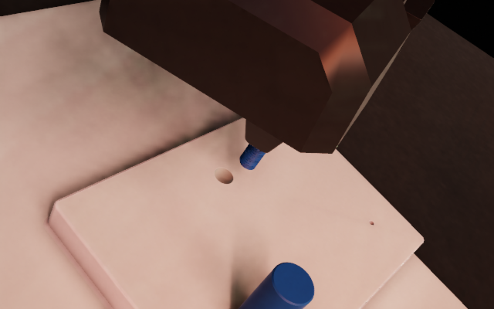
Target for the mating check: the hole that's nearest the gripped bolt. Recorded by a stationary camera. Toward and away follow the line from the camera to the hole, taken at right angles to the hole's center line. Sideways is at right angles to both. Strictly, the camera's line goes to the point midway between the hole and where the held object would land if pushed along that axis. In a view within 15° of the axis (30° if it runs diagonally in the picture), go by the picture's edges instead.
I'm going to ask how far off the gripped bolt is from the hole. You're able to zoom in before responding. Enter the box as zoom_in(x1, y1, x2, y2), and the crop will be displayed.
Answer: zoom_in(190, 130, 290, 230)
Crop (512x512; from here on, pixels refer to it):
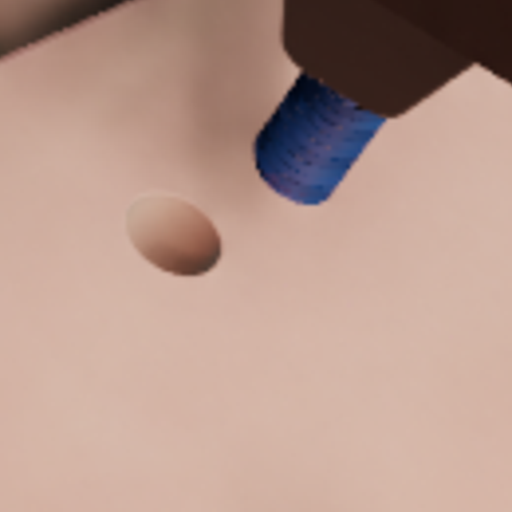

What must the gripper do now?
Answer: Shift the gripped bolt 5.4 mm left. Then slide it straight in.

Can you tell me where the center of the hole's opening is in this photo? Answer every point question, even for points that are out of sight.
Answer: [174, 233]

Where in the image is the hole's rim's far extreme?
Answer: [194, 204]

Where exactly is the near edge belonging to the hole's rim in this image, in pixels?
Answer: [154, 263]

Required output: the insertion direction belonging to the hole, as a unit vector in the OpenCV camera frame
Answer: [-0.42, 0.63, 0.66]

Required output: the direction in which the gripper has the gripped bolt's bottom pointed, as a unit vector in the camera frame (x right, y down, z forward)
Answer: [-0.43, 0.61, 0.67]

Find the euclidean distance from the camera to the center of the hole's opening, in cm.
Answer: 26.4 cm

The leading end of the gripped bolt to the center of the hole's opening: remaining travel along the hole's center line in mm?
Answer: 14.6 mm

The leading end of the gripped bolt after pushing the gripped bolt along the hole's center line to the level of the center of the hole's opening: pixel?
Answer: [224, 269]
